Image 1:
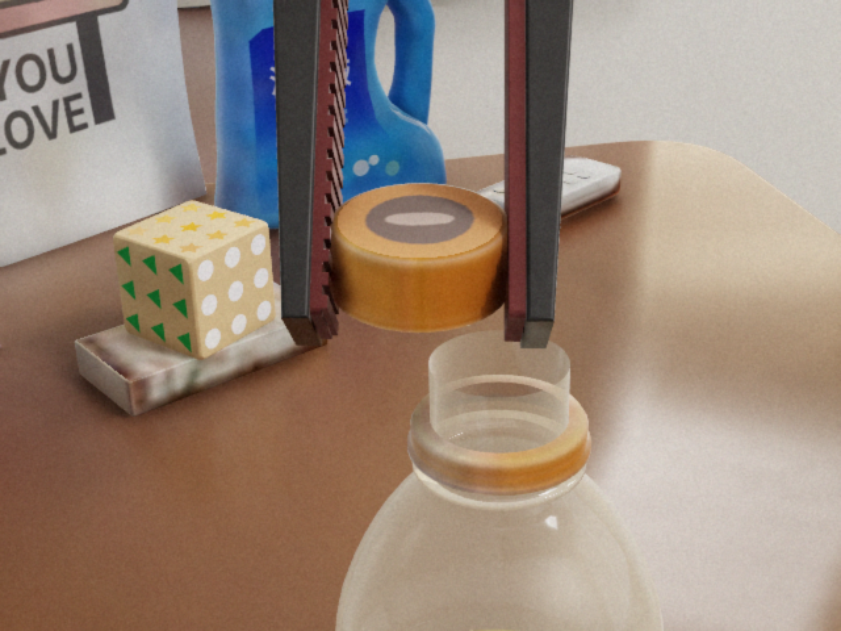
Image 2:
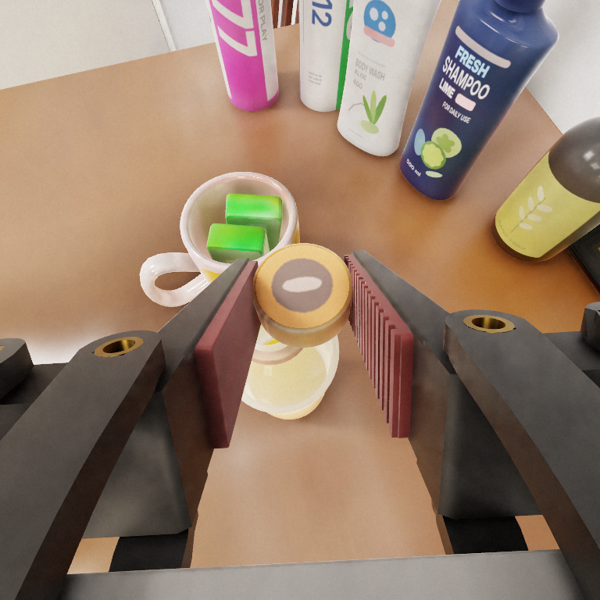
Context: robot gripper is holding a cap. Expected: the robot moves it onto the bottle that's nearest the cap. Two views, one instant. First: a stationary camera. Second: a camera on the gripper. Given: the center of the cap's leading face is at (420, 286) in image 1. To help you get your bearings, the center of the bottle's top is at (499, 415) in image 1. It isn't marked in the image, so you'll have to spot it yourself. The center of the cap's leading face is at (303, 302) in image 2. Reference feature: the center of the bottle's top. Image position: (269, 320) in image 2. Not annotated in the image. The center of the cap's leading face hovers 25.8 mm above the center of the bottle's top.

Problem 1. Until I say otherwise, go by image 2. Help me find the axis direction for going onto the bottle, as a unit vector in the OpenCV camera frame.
[0.02, 0.36, 0.93]
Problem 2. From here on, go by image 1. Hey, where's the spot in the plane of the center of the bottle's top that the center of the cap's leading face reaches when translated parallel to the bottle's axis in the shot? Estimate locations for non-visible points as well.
(423, 409)
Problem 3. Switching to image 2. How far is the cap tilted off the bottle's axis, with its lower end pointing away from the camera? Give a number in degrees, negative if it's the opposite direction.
-5
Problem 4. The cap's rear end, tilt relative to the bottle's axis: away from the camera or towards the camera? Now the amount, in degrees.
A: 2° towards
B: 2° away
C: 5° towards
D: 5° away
D
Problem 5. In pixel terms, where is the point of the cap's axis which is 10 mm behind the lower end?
(302, 289)
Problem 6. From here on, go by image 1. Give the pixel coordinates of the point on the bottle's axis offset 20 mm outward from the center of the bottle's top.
(499, 320)
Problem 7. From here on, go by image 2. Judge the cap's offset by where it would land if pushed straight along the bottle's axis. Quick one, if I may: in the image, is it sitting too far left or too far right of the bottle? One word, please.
right
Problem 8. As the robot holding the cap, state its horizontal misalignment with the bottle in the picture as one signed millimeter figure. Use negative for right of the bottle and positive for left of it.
-13.9 mm
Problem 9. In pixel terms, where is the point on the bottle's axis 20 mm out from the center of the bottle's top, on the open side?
(264, 304)
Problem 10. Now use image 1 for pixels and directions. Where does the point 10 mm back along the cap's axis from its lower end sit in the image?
(419, 237)
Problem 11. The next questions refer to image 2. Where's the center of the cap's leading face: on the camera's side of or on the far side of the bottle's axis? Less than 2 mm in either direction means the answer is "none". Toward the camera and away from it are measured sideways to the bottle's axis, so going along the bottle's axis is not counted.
camera's side
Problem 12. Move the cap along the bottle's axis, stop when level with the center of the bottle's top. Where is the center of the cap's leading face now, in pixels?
(304, 324)
